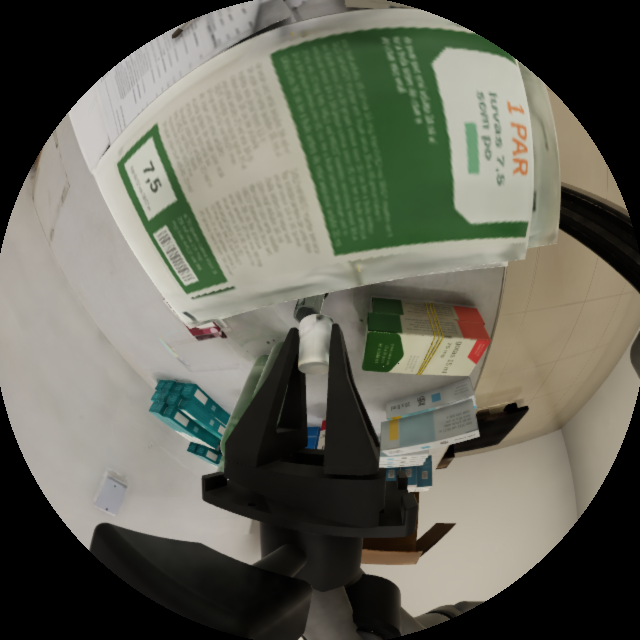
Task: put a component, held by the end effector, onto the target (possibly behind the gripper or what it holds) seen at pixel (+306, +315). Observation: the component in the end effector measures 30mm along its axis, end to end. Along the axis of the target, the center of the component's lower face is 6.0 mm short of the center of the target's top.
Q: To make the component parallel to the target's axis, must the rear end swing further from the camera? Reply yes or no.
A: no
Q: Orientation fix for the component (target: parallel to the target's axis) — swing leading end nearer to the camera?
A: no
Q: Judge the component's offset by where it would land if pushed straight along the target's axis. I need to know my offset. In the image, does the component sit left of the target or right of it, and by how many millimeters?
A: Right of it, 7.9 mm
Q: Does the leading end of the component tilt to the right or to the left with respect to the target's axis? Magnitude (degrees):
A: left, 10°
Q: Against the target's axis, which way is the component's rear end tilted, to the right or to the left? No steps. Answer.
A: right
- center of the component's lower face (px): (316, 324)
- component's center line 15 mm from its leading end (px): (315, 345)
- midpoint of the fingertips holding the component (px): (316, 328)
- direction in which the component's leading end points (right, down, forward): [0.05, -0.80, 0.60]
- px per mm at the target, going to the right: 1.6
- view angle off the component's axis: 54°
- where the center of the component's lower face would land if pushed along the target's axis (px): (318, 317)
